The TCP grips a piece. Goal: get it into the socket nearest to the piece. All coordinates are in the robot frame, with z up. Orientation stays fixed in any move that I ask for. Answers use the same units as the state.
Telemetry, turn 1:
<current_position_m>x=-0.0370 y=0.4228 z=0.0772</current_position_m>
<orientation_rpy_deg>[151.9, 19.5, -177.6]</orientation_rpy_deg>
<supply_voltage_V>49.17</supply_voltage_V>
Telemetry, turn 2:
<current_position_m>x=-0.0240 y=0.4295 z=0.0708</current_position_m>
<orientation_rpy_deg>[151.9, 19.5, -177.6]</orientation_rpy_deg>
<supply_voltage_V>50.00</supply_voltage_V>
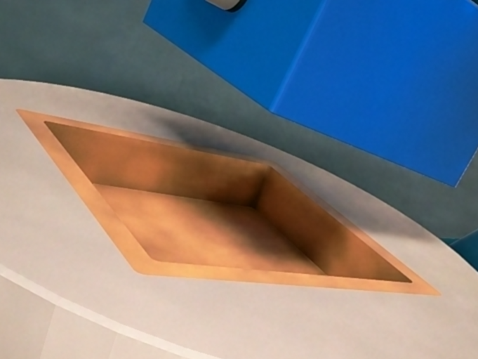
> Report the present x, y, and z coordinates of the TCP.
x=-0.0240 y=0.4295 z=0.0708

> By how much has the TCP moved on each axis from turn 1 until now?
x=0.0130 y=0.0067 z=-0.0064

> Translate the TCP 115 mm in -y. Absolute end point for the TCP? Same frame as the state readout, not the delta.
x=-0.0240 y=0.3145 z=0.0708
